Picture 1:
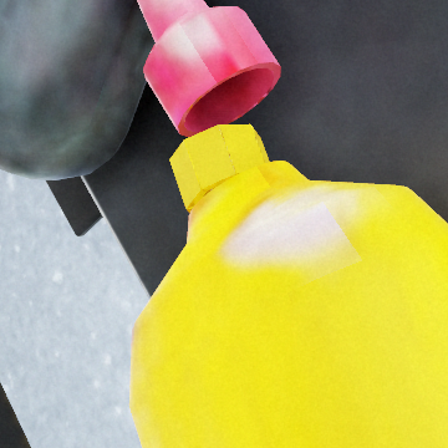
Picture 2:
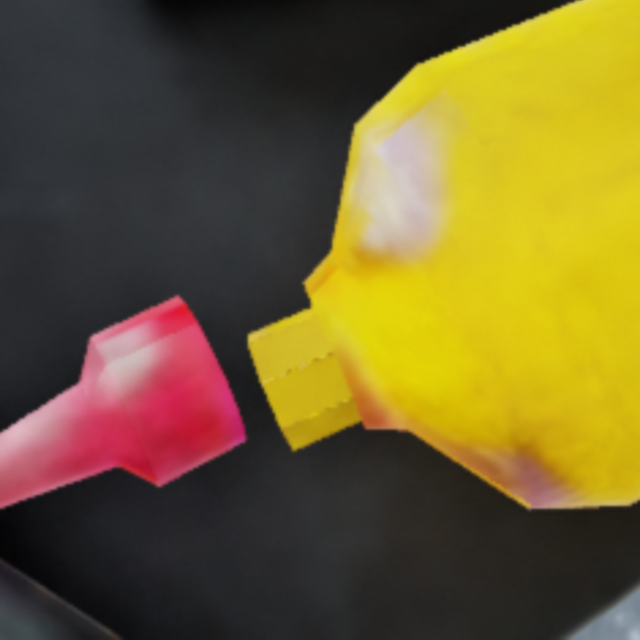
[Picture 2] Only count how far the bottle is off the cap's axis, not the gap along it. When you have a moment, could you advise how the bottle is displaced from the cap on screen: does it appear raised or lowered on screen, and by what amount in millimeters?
Lowered, 6 mm
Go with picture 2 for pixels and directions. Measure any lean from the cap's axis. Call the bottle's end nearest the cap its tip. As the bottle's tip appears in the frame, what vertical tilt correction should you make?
Tip tilted down
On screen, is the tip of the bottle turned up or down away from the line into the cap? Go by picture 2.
up
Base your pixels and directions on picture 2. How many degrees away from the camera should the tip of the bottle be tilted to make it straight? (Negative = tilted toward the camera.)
-14°
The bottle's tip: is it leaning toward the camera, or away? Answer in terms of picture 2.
away
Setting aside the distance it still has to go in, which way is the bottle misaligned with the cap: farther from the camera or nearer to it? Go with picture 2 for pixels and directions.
Nearer
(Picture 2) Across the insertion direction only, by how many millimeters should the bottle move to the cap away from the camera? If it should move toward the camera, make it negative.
+2 mm
